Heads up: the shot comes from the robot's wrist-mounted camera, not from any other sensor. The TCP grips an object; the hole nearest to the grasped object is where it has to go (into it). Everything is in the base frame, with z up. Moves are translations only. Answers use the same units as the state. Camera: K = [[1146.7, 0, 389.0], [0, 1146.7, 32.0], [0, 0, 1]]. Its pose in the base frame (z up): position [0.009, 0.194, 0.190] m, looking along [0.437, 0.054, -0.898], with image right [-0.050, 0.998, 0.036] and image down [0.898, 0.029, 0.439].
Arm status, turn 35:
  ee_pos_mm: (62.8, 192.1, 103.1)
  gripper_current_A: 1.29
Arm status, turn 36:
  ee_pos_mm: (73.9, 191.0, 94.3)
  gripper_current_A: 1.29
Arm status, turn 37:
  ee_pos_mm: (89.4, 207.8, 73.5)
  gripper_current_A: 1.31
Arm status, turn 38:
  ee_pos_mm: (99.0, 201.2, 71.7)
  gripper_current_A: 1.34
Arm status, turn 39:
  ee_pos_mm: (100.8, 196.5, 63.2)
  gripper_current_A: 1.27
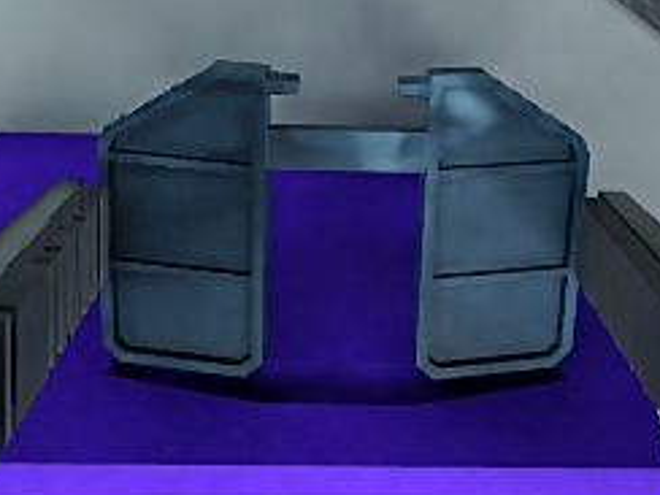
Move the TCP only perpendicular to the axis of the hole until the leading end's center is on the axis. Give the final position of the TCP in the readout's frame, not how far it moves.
(100.8, 196.7, 60.7)
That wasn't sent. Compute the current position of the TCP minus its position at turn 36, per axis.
(26.9, 5.5, -31.1)
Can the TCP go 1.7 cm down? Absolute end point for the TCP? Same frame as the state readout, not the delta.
(100.8, 196.5, 46.2)
